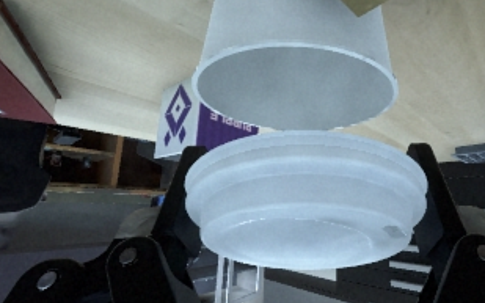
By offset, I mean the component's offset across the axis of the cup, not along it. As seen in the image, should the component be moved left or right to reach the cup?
Left
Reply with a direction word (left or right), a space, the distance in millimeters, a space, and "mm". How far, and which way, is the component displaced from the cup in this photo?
right 4.5 mm
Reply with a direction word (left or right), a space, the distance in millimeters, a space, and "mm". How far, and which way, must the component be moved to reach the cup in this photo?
left 4.5 mm
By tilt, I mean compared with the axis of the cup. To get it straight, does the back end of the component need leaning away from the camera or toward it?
Away from the camera
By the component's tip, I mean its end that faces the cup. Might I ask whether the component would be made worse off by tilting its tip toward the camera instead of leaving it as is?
No
